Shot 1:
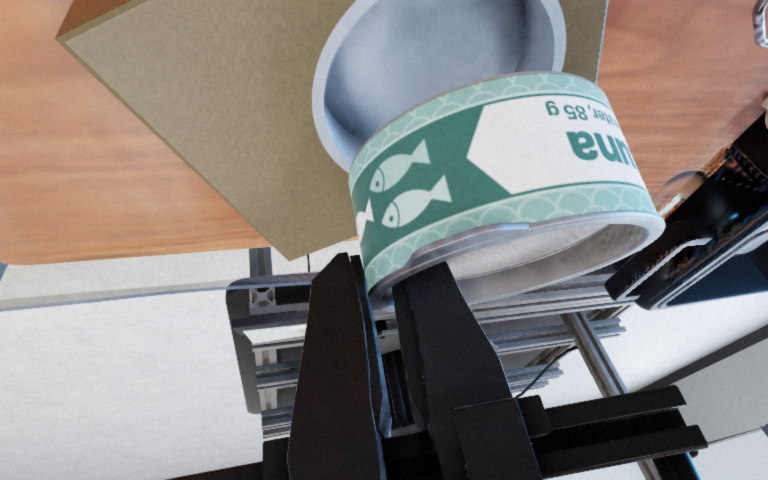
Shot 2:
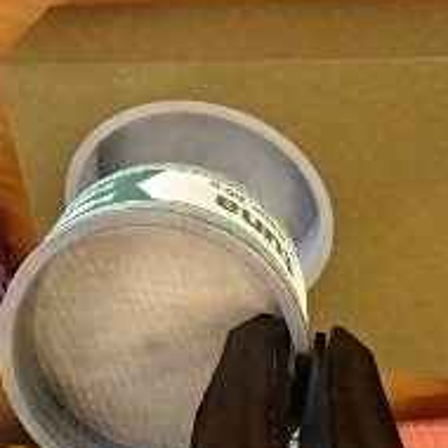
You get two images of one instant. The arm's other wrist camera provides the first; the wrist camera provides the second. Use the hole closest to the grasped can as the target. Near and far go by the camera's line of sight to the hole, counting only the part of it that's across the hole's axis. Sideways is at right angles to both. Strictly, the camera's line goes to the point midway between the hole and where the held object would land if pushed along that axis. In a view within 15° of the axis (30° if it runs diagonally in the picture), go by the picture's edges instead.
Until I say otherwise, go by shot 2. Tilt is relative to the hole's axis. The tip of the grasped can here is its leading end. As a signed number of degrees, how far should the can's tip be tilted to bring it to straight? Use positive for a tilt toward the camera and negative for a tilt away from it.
+16°
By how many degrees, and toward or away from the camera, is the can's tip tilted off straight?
16 degrees, away from the camera.
